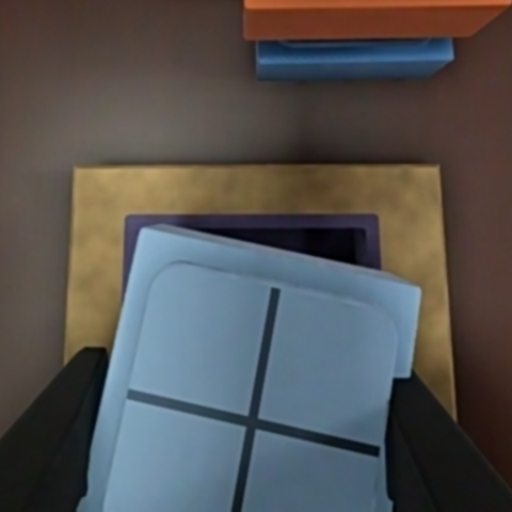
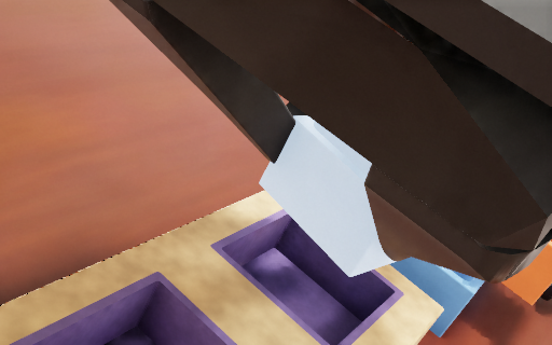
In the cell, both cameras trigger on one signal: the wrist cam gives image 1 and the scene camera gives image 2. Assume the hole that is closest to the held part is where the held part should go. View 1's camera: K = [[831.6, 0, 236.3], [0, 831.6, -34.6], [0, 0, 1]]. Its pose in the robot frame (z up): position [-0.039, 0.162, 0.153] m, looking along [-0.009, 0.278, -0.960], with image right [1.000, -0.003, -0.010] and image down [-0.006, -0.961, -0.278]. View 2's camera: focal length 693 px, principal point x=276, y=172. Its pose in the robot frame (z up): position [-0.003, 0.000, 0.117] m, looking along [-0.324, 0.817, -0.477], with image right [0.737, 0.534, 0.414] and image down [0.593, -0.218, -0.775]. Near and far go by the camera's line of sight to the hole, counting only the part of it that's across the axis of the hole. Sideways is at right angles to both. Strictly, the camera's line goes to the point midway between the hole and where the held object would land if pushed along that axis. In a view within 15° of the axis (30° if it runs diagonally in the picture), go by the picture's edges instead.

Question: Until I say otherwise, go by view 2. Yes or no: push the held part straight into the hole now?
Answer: No. Turn the held part 12° anticlockwise, as seen from its back end. Then slide it straight in.
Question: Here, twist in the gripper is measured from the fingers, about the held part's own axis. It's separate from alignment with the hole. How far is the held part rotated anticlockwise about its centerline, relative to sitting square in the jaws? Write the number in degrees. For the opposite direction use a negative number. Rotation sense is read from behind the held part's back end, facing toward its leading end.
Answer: -11
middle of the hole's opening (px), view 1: x=252, y=351
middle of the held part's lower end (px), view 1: x=251, y=375
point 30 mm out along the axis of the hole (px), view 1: x=254, y=395
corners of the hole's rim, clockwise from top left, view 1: x=137, y=228, x=365, y=227, x=377, y=485, x=130, y=485
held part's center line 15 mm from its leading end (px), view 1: x=251, y=402
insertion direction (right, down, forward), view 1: [0.01, 0.28, 0.96]
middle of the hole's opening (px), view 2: x=312, y=271
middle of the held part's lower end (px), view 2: x=344, y=218
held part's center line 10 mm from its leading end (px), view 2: x=363, y=185
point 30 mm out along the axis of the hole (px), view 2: x=370, y=178
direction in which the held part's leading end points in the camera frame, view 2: [-0.41, 0.78, 0.47]
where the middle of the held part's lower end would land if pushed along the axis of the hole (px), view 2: x=311, y=270
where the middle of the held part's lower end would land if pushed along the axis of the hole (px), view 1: x=251, y=352
